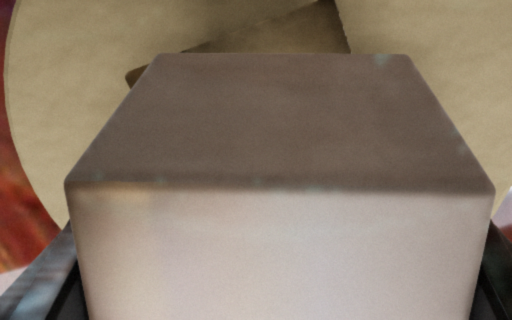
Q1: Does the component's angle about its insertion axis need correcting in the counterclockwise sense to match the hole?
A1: Yes.

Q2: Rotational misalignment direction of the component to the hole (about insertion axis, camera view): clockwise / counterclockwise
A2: clockwise

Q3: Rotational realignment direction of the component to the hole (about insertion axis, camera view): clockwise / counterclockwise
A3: counterclockwise

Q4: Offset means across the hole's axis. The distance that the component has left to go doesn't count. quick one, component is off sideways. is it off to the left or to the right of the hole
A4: to the right
